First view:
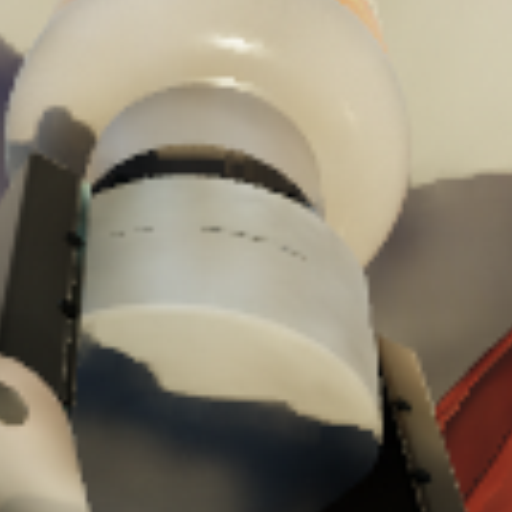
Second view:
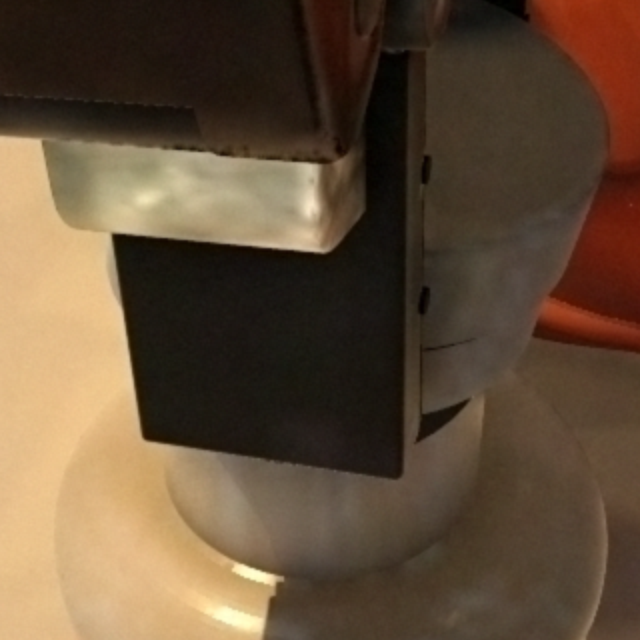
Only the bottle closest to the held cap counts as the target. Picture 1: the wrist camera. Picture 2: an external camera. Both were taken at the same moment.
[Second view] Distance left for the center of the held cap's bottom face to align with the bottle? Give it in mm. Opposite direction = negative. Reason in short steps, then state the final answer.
Leading end at (318, 266), bottle at (314, 339)
Gap along the axis ≈ 8.5 mm
Pushed straight on, it lands at (319, 333)
Its miss has a component of 4.9 px right
Scale that way ≈ 10.94 px/mm
Offset = 4.9 / 10.94 = 0.4 mm
Answer: +0.4
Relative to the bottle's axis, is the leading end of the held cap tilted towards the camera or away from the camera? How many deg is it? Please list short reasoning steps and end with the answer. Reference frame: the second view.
If it were straight, the held cap would be seen about 48° from end-on
It's seen about 51° from end-on
Its back end leans 51 - 48 = 3° away from the camera, so its leading end points towards the camera
Answer: Towards, 3 deg
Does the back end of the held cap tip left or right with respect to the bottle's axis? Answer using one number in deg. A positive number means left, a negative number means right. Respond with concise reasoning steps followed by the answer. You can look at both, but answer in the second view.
Leading end at (318, 266)
10 mm back along its center line: (339, 176)
If it were straight, that would be at (316, 178)
The difference has a component of 23.3 px right
At about 12.07 px/mm, that's 23.3 / 12.07 = 1.9 mm
Its back end leans asin(1.9 / 10) = 11° that way, so its leading end points left
Answer: -11
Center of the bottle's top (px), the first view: (196, 261)
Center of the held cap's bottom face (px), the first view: (198, 307)
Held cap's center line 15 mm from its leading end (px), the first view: (187, 411)
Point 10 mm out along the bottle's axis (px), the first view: (192, 310)
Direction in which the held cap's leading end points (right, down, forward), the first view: [0.03, -0.55, 0.84]
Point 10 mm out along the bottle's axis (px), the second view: (312, 259)
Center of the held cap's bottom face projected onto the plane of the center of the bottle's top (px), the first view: (201, 266)
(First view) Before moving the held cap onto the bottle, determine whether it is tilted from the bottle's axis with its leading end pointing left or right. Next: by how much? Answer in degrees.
Right, 1 deg
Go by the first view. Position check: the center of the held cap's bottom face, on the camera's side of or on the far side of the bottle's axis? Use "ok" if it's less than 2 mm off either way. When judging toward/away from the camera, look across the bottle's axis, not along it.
ok
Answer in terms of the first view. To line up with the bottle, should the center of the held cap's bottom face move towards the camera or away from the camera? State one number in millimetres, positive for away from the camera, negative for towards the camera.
-0.6
